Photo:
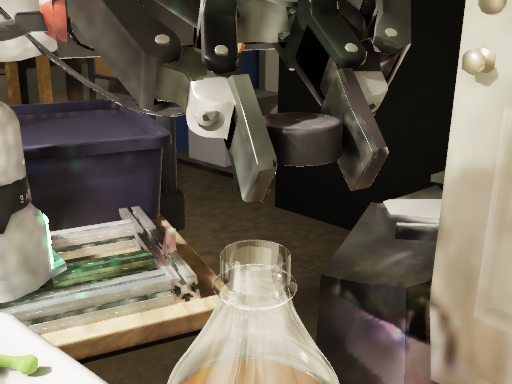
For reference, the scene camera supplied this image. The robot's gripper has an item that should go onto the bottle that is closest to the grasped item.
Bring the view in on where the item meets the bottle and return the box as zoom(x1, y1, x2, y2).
zoom(190, 70, 420, 300)
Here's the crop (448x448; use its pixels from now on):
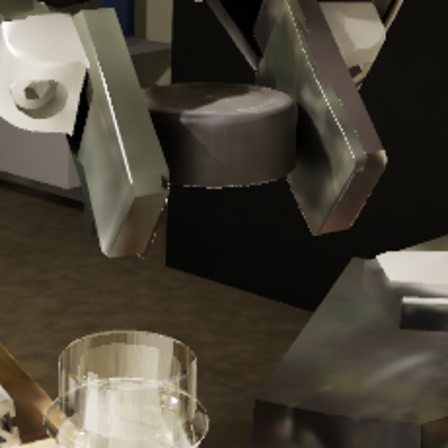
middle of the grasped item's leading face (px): [208, 163]
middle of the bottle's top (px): [127, 355]
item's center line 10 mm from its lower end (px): [209, 107]
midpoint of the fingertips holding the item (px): [249, 217]
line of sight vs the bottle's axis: 66°
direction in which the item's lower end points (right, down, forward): [0.00, 0.95, 0.32]
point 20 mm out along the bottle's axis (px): [129, 248]
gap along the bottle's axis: 33 mm
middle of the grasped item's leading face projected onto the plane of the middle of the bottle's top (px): [201, 336]
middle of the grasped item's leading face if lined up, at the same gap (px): [131, 176]

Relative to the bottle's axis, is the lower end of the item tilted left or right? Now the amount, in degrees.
right, 1°

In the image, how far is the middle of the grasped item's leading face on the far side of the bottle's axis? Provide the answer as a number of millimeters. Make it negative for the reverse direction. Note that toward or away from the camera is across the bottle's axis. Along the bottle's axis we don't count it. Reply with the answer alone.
10

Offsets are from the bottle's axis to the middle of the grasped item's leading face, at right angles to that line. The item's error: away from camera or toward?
Away from the camera.

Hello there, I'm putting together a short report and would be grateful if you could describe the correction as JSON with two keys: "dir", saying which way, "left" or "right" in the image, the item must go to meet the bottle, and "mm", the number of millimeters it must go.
{"dir": "left", "mm": 13}

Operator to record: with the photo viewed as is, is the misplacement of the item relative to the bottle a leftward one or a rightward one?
Rightward
